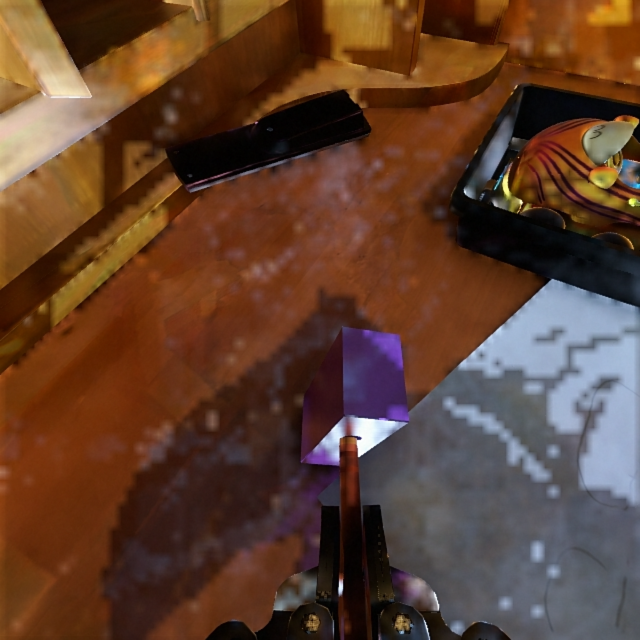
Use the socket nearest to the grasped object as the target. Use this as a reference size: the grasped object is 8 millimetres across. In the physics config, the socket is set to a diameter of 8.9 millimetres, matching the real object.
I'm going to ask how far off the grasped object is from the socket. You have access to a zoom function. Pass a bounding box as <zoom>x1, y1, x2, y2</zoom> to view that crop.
<zoom>290, 420, 390, 520</zoom>
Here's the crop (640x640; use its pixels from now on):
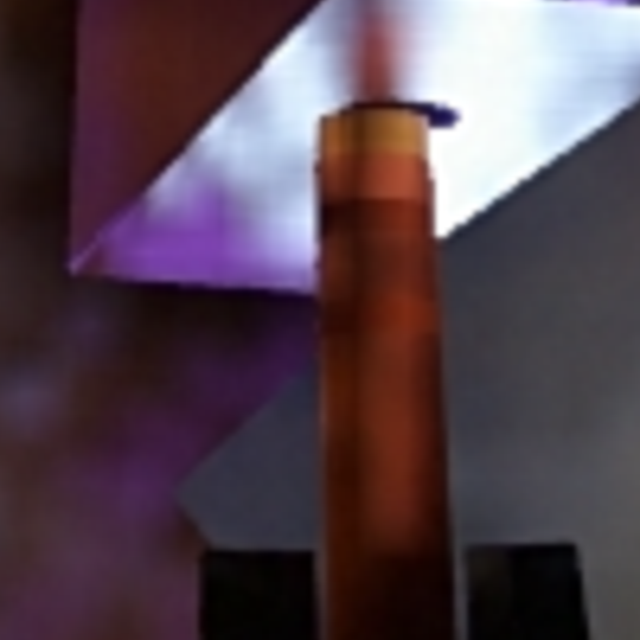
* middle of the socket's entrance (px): [396, 117]
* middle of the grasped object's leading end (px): [371, 119]
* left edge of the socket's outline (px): [330, 117]
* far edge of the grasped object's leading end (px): [372, 133]
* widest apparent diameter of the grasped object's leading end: 112 px
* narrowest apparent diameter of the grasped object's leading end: 29 px
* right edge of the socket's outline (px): [462, 117]
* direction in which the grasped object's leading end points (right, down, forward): [0.00, -0.85, 0.53]
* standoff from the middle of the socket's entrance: 0.3 mm
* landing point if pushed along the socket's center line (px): [371, 115]
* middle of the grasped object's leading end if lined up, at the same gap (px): [396, 121]
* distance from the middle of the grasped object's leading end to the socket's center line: 1.7 mm
